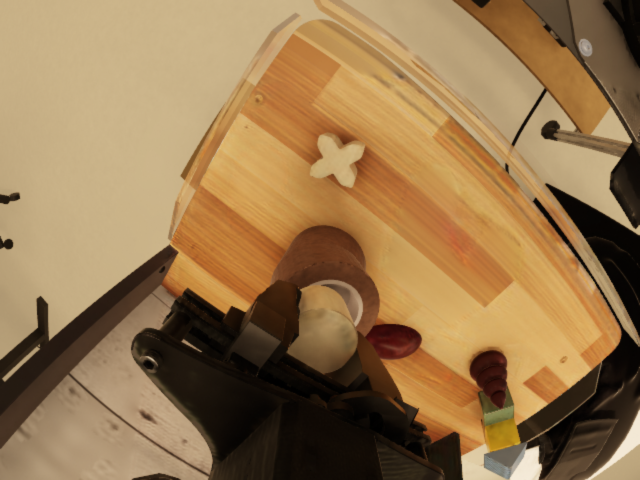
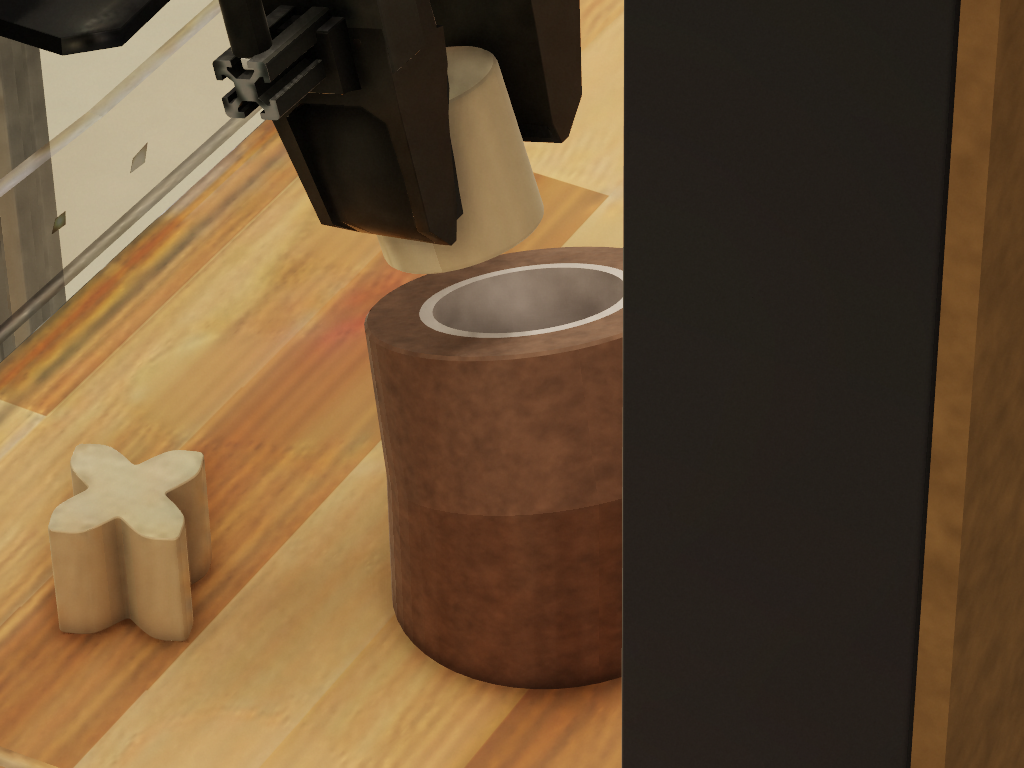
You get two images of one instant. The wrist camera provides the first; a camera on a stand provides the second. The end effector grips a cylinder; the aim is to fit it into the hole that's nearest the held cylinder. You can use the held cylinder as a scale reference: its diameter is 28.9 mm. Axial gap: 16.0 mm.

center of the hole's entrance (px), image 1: (327, 313)
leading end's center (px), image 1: (316, 314)
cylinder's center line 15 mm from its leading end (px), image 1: (318, 327)
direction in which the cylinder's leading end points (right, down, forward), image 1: [-0.07, -0.15, 0.99]
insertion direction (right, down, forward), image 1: [-0.17, -0.31, 0.94]
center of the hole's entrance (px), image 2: (529, 299)
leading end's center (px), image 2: (465, 235)
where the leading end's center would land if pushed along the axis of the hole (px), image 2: (477, 322)
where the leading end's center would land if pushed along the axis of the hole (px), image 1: (311, 297)
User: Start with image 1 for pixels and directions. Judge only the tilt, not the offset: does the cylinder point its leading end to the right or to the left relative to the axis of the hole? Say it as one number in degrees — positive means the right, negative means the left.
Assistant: 3
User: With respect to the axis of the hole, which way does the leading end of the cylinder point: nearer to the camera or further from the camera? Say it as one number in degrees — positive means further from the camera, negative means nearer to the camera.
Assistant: 11
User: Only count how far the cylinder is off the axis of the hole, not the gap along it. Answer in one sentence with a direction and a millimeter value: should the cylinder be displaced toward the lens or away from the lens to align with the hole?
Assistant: It should be displaced 12 mm away from the lens.
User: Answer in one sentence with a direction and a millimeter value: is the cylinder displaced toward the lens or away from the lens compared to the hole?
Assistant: It is displaced 12 mm toward the lens.
